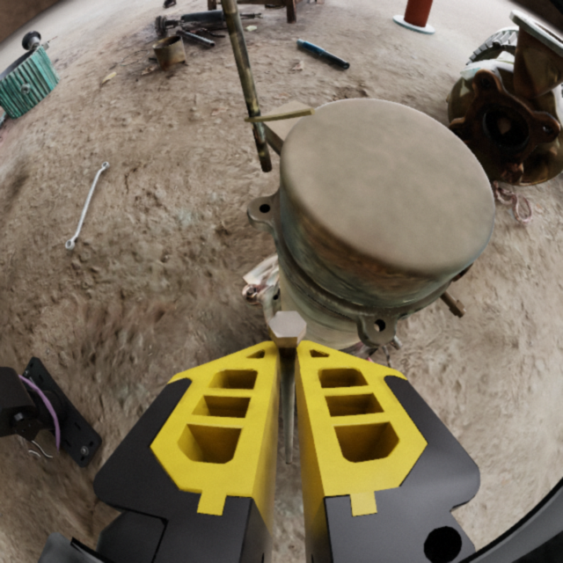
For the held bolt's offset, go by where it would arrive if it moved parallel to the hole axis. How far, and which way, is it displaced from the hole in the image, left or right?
3.5 mm right

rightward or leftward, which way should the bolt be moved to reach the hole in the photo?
leftward

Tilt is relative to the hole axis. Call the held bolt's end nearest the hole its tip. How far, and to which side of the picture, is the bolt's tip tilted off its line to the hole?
5° to the right

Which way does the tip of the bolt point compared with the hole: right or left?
Right

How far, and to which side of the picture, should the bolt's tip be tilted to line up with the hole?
5° to the left

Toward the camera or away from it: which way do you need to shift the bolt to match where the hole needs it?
Toward

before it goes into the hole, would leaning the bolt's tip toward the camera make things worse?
yes

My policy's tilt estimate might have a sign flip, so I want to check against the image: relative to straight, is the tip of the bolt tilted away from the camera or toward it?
The tip is tilted toward the camera.

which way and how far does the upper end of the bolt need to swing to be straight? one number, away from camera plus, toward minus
-11°
